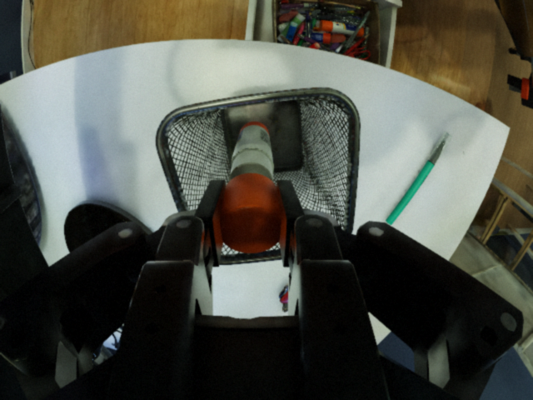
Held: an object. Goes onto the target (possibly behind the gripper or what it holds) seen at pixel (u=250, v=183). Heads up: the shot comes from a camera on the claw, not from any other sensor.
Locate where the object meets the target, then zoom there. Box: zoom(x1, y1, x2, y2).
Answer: zoom(180, 140, 300, 260)
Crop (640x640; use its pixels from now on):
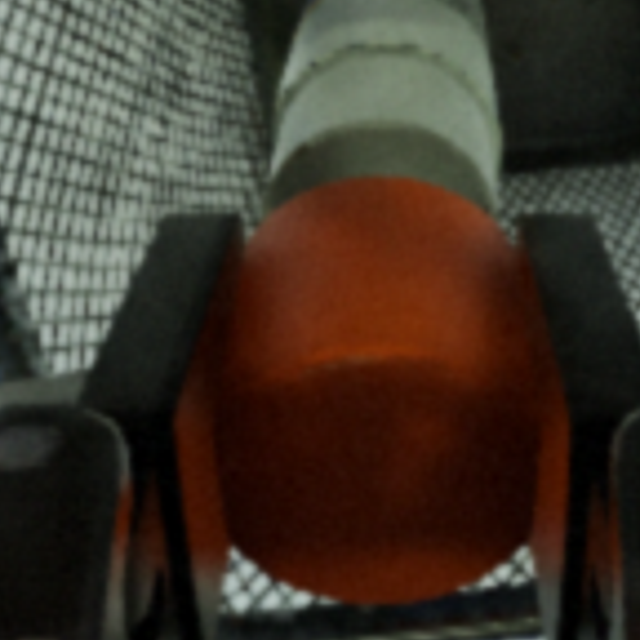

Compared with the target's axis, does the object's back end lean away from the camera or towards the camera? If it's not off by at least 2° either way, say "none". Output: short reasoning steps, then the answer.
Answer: If it were straight, the object would be seen about 30° from end-on
It's seen about 35° from end-on
Its back end leans 35 - 30 = 5° away from the camera, so its leading end points towards the camera
Final answer: away

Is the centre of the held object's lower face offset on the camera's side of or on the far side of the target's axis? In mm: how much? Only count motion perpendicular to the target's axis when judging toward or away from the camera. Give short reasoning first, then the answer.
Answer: Leading end at [379, 304], target at [378, 230]
Gap along the axis ≈ 11.8 mm
Pushed straight on, it lands at [383, 245]
Its miss has a component of 14.3 px away from the camera
Scale that way ≈ 8.88 px/mm
Offset = 14.3 / 8.88 = 1.6 mm
Final answer: 1.6 mm to the far side

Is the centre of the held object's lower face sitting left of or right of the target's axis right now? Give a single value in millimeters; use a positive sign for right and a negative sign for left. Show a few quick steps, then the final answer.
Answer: Leading end at [379, 304], target at [378, 230]
Gap along the axis ≈ 11.8 mm
Pushed straight on, it lands at [383, 245]
Its miss has a component of 5.7 px right
Scale that way ≈ 9.99 px/mm
Offset = 5.7 / 9.99 = 0.6 mm
Final answer: +0.6

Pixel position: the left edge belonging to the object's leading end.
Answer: [231, 297]

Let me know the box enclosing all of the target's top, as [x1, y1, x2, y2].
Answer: [258, 119, 498, 333]

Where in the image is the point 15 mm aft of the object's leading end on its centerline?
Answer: [377, 409]

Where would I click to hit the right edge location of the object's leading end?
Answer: [527, 311]

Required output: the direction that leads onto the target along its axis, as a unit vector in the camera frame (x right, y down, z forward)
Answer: [-0.03, -0.52, 0.86]

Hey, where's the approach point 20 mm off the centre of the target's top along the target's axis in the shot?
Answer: [371, 336]

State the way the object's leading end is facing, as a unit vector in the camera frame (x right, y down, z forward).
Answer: [-0.04, -0.59, 0.81]
